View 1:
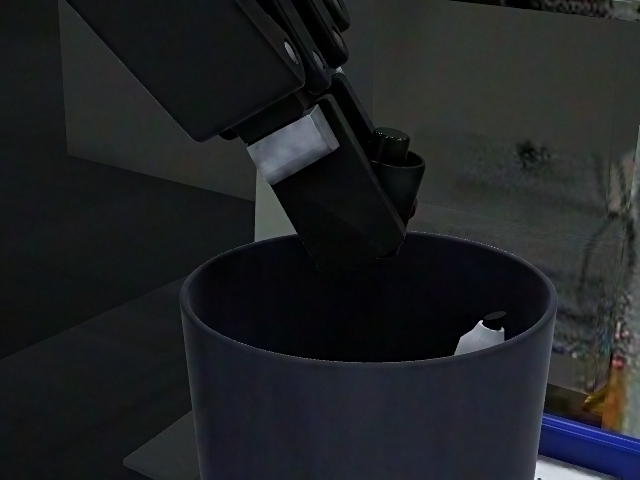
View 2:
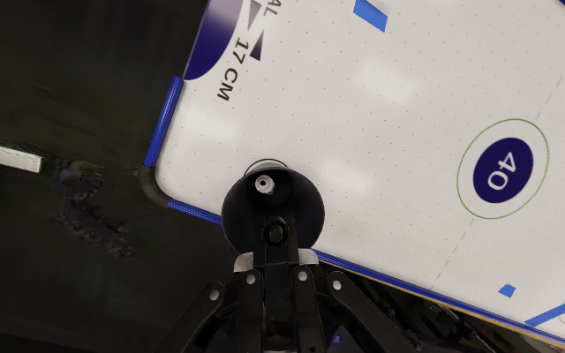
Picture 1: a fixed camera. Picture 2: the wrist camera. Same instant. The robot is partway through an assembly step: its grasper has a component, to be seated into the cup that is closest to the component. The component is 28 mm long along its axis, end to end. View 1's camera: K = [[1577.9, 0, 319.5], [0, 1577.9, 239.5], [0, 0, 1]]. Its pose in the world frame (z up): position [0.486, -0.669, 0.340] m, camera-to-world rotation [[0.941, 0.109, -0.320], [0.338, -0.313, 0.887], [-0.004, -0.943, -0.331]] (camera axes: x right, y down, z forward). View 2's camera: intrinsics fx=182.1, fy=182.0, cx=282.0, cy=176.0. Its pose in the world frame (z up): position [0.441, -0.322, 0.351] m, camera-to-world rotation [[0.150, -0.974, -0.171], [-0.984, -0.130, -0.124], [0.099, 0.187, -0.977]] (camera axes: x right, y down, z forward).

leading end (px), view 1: [364, 246]
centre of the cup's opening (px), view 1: [368, 289]
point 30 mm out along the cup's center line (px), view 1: [368, 166]
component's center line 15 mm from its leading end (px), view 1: [379, 186]
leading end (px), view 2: [274, 225]
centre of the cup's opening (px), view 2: [274, 218]
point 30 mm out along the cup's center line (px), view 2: [276, 236]
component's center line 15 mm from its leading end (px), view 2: [275, 230]
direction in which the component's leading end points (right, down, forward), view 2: [-0.06, 0.03, 1.00]
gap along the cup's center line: 11 mm
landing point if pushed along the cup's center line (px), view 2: [274, 219]
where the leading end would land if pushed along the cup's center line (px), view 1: [364, 288]

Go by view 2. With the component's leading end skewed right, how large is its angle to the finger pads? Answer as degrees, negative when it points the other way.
-1

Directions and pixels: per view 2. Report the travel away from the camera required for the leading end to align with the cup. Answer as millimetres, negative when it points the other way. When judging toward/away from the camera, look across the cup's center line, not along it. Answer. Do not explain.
-1

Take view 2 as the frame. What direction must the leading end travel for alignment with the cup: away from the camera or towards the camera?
towards

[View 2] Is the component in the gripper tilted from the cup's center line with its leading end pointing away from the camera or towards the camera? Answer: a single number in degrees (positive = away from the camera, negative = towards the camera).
13

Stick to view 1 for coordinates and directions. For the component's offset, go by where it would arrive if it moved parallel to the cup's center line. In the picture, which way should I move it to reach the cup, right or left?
right

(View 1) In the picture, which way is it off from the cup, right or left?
left

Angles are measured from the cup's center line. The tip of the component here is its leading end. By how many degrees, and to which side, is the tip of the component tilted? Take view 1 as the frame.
13° to the left
